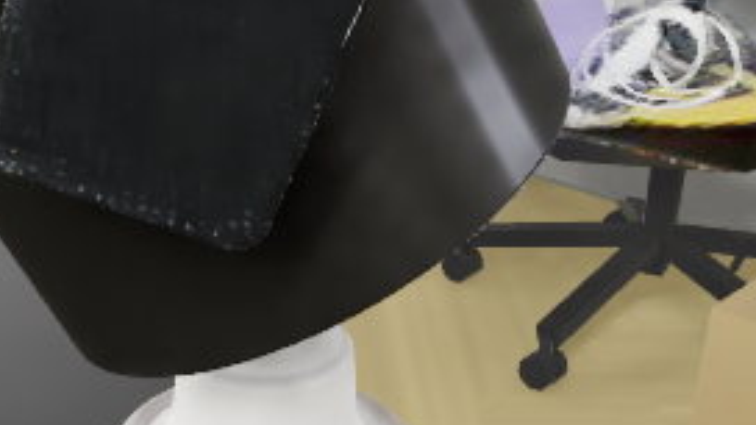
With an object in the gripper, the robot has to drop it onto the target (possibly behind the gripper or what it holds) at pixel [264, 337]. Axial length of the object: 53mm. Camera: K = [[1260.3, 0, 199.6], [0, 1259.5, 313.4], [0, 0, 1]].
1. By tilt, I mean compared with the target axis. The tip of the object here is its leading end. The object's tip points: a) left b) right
b
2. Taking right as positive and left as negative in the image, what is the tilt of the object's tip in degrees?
29°
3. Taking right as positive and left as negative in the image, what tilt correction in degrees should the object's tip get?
-29°
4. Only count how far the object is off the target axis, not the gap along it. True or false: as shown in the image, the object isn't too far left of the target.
True
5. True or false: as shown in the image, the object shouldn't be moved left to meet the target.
False
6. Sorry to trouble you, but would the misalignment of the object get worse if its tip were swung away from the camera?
Yes
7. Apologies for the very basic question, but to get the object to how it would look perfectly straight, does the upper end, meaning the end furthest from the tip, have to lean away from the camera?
Yes
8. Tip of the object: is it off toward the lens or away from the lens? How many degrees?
Away from the lens, 3°
